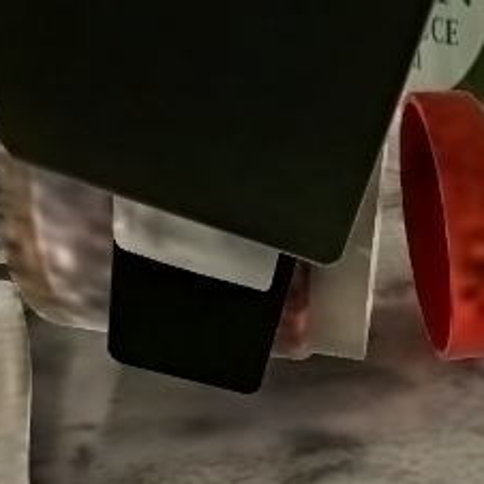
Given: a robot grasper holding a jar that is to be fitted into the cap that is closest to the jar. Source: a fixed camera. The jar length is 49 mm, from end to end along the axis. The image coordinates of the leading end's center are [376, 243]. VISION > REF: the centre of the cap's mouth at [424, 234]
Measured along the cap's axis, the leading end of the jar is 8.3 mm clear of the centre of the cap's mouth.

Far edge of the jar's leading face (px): [378, 246]
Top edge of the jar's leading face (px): [390, 115]
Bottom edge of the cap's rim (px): [439, 352]
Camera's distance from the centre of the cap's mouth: 13.2 cm
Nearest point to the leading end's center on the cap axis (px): [376, 239]
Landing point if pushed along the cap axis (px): [424, 238]

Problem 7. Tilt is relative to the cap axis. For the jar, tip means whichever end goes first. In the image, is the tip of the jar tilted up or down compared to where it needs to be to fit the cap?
down

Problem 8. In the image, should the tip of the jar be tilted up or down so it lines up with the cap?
up

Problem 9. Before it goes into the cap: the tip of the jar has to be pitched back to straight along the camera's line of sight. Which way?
Away from the lens

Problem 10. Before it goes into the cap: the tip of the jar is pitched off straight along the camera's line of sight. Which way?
Toward the lens

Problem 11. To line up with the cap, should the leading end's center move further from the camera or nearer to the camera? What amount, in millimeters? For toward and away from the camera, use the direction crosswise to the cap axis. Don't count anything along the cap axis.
Hard to tell from this view: somewhere between 4.0 mm nearer and 6.0 mm further. A closer look or another angle would help.

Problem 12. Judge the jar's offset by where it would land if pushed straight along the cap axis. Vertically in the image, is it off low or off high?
Low

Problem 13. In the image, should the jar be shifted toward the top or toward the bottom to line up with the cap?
Toward the top
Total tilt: 16.6°
